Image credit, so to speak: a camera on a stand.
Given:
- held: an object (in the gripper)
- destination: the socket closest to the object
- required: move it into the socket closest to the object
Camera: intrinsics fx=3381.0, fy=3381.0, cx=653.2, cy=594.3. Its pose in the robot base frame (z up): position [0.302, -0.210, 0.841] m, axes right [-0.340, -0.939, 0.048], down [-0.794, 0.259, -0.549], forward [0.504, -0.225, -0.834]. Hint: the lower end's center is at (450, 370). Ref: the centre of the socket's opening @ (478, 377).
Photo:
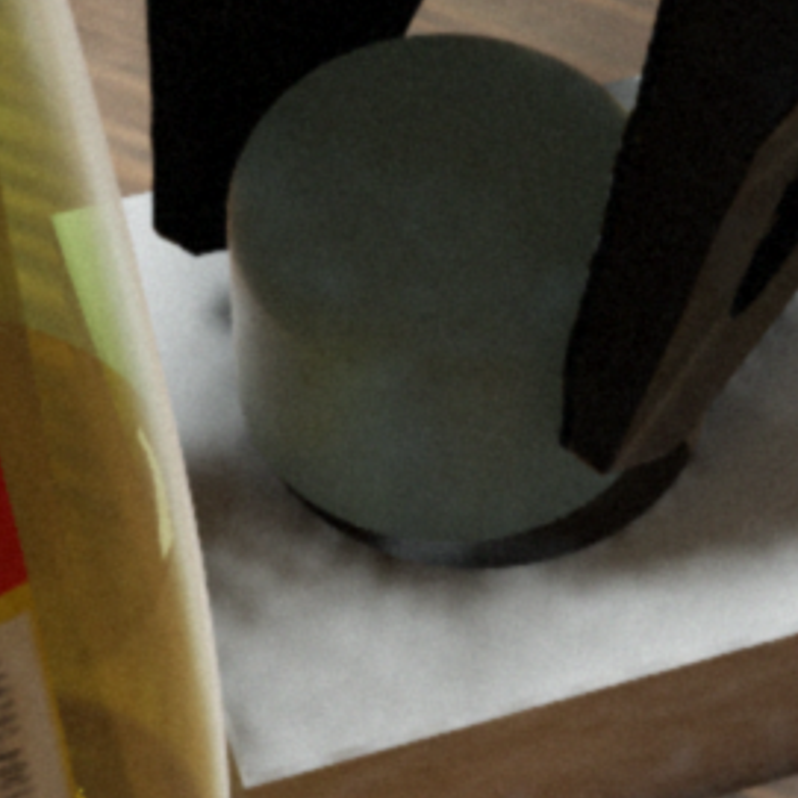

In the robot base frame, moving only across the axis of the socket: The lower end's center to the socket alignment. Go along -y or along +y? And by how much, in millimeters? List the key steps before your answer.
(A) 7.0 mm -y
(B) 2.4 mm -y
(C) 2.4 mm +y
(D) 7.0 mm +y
Move right ≈ 2.3 mm, along [-0.31, -0.95, 0.00]
Move to the far side ≈ 0.6 mm, along [0.95, -0.31, 0.00]
y: 2.3 × -0.95 + 0.6 × -0.31 = -2.4 mm
Answer: B
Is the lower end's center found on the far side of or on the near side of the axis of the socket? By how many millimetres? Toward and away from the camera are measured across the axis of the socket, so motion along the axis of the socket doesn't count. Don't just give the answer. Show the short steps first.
Lower end at (450, 370), socket at (478, 377)
Gap along the axis ≈ 1.8 mm
Pushed straight in, it lands at (450, 383)
Its miss has a component of 6.3 px to the near side
Scale that way ≈ 9.96 px/mm
Offset = 6.3 / 9.96 = 0.6 mm
Answer: near side, 0.6 mm
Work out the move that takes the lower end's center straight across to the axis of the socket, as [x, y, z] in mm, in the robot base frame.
[-0.1, -2.3, 0.0]
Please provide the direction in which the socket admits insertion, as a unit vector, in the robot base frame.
[0.00, 0.00, -1.00]
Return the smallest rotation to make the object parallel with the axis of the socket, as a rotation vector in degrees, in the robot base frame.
[0, -1, 0]
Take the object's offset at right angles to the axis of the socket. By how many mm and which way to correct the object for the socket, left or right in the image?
2.3 mm right
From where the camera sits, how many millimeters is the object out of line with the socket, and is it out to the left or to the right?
2.3 mm, to the left
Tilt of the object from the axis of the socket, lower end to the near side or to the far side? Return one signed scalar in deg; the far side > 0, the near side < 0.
-1
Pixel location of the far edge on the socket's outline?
(478, 199)
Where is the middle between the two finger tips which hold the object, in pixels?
(419, 337)
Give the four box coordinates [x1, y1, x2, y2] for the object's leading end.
[236, 208, 662, 544]
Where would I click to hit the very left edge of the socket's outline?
(246, 376)
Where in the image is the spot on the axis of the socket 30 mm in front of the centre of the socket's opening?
(480, 129)
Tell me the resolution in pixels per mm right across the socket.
12.4
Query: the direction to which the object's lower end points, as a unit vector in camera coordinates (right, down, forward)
[-0.05, 0.56, 0.82]
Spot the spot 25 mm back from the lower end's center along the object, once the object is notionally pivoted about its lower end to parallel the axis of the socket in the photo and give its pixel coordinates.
(449, 165)
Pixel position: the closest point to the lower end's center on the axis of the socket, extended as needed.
(478, 364)
